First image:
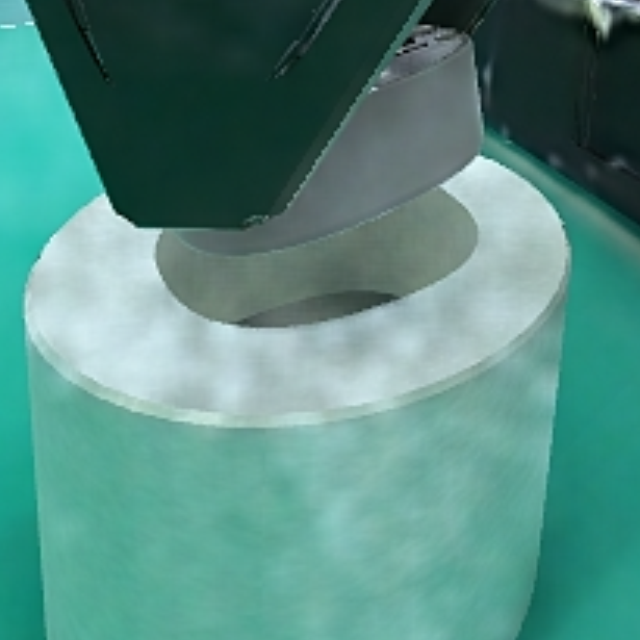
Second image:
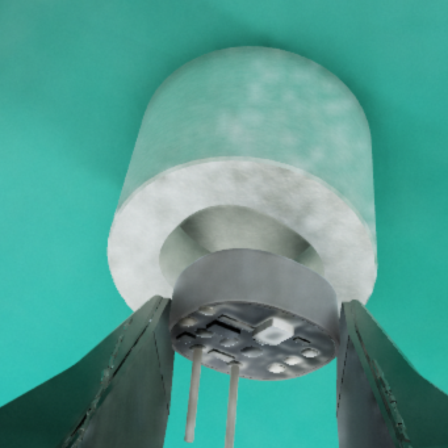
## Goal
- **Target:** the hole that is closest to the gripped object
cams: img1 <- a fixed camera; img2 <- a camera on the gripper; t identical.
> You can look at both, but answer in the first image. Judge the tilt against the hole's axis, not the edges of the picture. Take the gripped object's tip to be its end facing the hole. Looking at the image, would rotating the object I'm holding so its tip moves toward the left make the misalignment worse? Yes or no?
No
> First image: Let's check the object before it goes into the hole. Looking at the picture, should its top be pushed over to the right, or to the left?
Right
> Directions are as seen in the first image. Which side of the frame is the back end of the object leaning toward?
Left
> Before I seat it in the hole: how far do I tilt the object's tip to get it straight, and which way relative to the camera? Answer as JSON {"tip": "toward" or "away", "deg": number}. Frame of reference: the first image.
{"tip": "away", "deg": 7}
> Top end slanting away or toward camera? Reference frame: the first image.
away
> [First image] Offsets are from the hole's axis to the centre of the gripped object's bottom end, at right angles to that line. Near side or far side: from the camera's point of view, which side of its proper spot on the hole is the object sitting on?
Near side
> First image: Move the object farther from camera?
Yes
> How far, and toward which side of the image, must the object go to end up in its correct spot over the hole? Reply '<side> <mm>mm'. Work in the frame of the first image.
left 0.8mm
